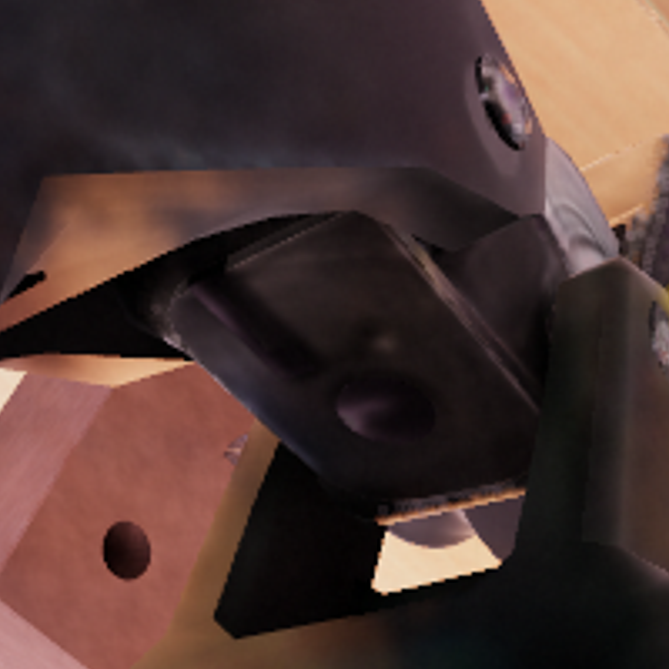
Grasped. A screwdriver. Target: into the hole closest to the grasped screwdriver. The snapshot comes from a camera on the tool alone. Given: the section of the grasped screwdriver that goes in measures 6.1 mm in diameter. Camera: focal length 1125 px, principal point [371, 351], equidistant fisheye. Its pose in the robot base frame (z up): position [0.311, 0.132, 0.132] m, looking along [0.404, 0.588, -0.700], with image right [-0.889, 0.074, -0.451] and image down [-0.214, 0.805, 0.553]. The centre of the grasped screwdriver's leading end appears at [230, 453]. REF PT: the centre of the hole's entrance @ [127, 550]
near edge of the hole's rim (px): [102, 556]
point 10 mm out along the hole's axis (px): [172, 543]
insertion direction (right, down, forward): [-0.73, 0.22, 0.65]
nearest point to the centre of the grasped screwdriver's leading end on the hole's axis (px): [138, 549]
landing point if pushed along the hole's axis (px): [218, 456]

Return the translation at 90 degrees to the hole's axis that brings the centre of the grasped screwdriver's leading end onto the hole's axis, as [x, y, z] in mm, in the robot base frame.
[0.5, -0.9, 21.6]

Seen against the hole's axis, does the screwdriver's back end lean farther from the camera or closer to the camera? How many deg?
Unclear from this view: probably between 16° closer and 14° farther. I'd look again from closer, or from another side.

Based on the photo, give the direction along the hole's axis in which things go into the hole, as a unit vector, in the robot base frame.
[0.86, 0.50, 0.00]

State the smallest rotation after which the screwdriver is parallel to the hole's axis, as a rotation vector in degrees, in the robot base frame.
[5, -9, 1]

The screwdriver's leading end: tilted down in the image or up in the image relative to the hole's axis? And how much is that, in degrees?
Unclear from this view: somewhere between 32° up and 3° up. A closer look or another angle would help.

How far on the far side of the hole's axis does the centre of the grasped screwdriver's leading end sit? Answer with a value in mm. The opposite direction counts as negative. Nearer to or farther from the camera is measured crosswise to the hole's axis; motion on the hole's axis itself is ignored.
19

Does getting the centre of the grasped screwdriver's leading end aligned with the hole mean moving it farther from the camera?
no
